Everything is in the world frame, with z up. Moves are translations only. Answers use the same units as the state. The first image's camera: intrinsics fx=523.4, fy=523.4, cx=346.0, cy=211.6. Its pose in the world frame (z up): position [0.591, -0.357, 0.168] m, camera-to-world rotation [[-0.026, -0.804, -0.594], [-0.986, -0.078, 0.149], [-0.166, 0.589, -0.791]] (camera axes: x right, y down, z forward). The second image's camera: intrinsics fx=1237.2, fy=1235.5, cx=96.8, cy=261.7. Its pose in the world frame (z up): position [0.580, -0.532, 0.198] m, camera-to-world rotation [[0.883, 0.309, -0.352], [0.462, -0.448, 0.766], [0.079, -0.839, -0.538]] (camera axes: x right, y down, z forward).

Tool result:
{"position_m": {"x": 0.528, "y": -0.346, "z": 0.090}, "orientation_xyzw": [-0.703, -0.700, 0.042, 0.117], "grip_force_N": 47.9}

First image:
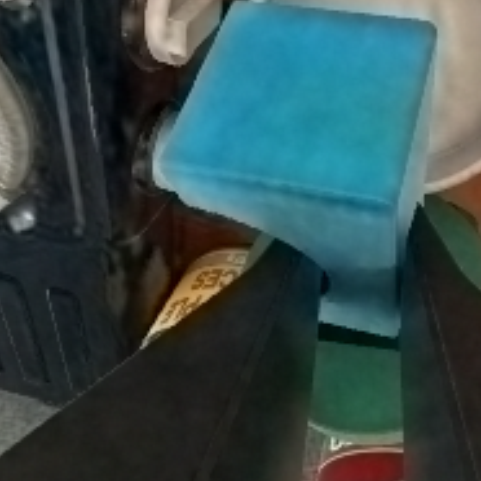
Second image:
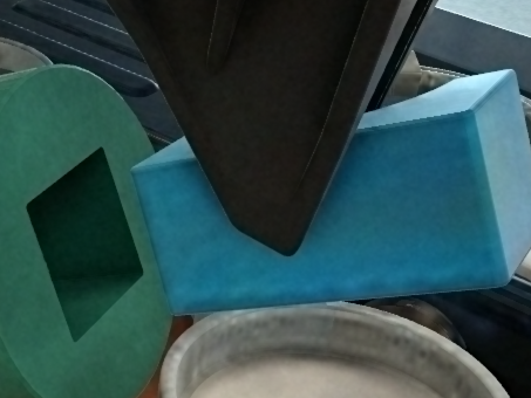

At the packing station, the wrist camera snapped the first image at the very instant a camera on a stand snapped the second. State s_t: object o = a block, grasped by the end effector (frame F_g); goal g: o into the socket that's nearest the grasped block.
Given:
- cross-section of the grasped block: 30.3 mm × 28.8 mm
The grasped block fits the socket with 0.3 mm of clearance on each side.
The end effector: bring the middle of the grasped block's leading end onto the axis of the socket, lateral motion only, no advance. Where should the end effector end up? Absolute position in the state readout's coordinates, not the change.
{"x": 0.529, "y": -0.349, "z": 0.089}
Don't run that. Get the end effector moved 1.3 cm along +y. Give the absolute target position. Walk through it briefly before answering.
Now at {"x": 0.528, "y": -0.346, "z": 0.090}
Move by {"x": 0.000, "y": 0.013, "z": 0.000}
x: 0.528 + 0.000 = 0.528
y: -0.346 + 0.013 = -0.333
z: 0.090 + 0.000 = 0.090
Answer: {"x": 0.528, "y": -0.333, "z": 0.090}
